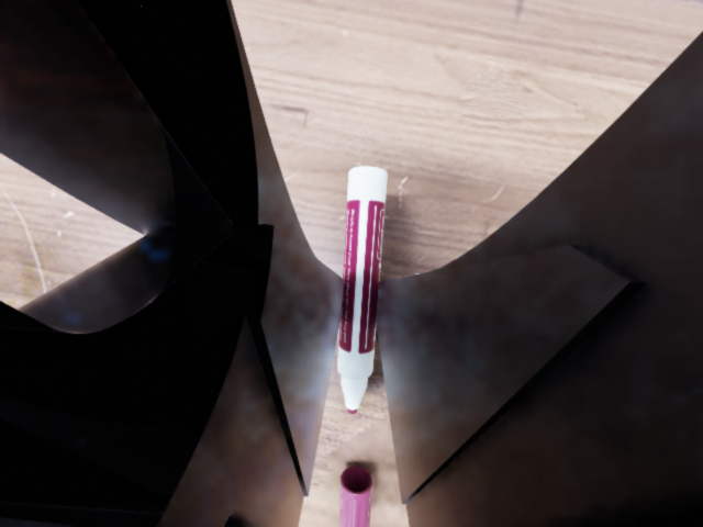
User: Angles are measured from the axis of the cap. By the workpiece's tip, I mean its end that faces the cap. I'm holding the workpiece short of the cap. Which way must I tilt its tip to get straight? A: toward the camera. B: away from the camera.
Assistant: A
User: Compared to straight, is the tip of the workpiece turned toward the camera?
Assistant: No
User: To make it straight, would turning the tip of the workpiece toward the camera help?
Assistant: Yes
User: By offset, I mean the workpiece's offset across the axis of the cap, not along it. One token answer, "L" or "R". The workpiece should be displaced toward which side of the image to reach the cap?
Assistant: R
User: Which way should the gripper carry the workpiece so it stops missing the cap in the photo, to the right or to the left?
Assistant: It should carry it to the right.
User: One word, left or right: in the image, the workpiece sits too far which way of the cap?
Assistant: left
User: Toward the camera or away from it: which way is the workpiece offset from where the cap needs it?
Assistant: Toward
